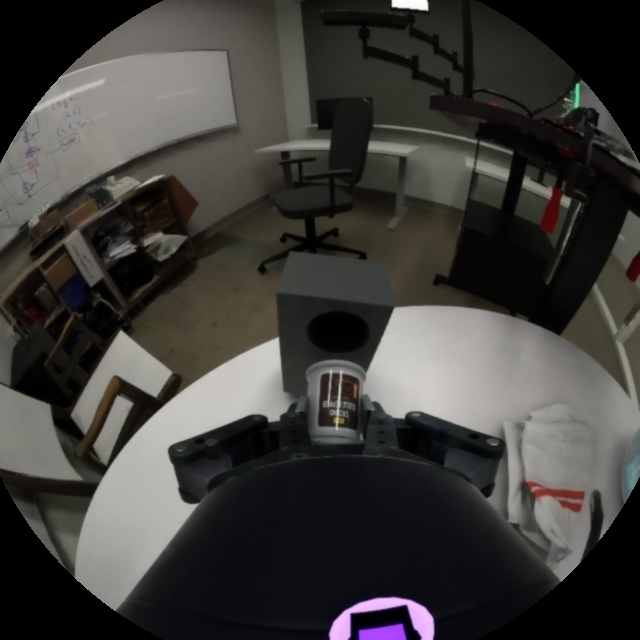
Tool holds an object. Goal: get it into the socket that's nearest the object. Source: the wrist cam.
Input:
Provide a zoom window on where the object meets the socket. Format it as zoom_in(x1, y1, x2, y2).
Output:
zoom_in(220, 250, 420, 450)
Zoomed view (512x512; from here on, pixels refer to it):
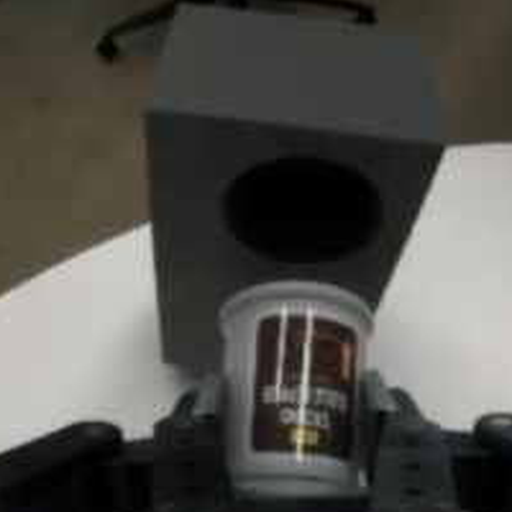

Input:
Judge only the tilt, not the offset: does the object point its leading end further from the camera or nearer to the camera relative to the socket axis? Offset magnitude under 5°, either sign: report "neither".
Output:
neither

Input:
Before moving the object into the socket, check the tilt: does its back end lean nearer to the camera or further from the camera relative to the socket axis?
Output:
further

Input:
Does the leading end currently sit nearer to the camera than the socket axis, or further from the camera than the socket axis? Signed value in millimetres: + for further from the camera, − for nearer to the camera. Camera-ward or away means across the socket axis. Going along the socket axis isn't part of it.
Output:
24.6
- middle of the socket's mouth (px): x=302, y=215
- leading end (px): x=297, y=319
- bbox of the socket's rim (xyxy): [221, 157, 383, 263]
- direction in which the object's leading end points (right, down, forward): [0.08, -0.76, 0.64]

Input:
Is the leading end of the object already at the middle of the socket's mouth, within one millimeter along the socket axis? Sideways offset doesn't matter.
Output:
no
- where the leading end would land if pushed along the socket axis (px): x=300, y=266
